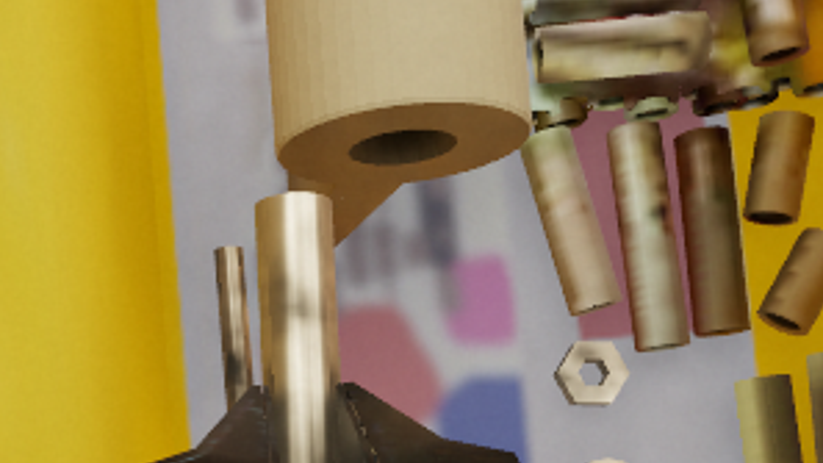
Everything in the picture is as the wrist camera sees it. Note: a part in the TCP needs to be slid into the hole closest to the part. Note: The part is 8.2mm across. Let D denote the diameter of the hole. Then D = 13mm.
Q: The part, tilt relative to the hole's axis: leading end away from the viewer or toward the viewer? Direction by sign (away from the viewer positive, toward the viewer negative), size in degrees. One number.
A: 0
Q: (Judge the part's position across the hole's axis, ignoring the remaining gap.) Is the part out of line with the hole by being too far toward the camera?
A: Yes
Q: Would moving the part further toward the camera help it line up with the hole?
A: No
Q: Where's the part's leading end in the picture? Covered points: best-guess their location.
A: (292, 203)
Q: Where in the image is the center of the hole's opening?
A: (402, 148)
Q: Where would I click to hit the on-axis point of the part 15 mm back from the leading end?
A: (299, 340)
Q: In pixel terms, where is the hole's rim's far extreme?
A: (401, 164)
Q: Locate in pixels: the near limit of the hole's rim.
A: (403, 130)
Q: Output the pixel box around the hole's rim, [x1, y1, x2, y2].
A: [347, 129, 457, 165]
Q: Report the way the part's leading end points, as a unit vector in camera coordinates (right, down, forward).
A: [-0.04, -1.00, 0.08]
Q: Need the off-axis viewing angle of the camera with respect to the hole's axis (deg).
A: 72
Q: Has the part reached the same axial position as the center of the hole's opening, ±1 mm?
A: No
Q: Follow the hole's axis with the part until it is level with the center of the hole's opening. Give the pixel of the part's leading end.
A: (286, 112)
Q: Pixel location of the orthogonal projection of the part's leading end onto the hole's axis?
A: (408, 230)
